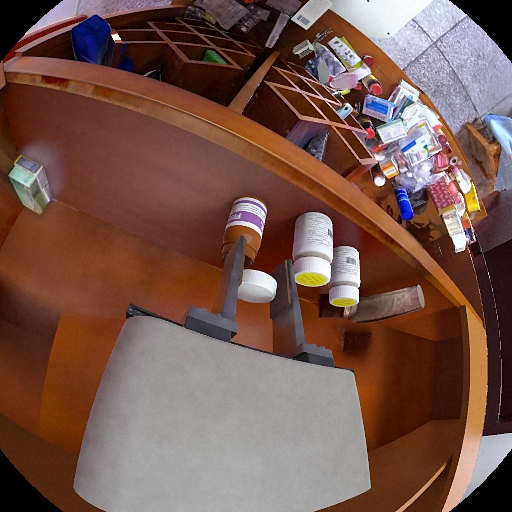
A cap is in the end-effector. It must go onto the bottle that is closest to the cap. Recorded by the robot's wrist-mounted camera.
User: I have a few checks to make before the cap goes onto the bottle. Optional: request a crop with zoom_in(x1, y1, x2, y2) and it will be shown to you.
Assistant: zoom_in(160, 200, 320, 360)
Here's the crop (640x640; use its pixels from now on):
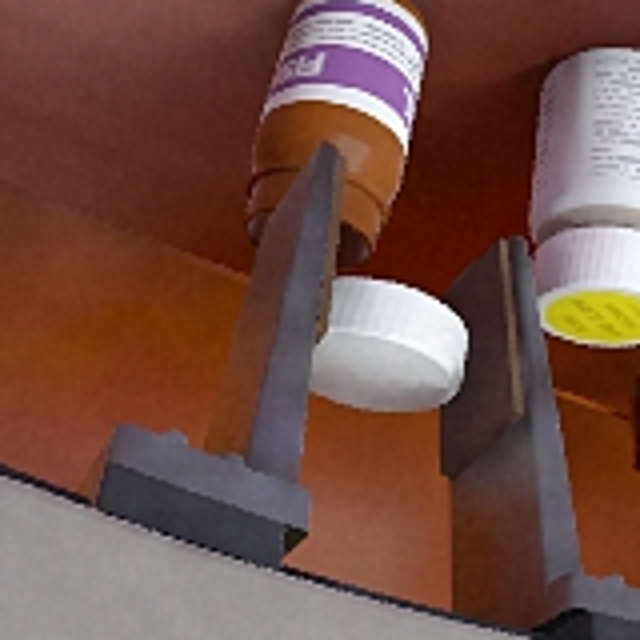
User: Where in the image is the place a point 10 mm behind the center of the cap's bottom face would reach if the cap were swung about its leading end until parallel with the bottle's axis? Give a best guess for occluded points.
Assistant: [367, 373]
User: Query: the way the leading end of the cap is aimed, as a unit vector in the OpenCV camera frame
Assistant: [0.18, -0.81, 0.56]
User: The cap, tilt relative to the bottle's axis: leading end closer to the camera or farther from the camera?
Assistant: Farther
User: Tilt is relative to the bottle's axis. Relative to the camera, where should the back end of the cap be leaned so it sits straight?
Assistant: Away from the camera
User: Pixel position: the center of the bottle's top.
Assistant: [307, 241]
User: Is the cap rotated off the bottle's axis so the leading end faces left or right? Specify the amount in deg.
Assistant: Right, 1.2 deg
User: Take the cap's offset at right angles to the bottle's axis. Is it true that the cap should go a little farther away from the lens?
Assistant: Yes
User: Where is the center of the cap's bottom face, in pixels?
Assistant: [376, 327]
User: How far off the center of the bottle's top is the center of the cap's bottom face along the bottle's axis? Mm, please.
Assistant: 25.1 mm
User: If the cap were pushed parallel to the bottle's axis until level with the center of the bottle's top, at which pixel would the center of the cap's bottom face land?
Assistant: [396, 219]
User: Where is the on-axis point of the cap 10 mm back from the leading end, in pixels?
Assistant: [367, 371]
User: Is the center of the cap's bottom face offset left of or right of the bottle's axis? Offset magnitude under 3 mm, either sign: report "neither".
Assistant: Right
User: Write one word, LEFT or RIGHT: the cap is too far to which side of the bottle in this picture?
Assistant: RIGHT
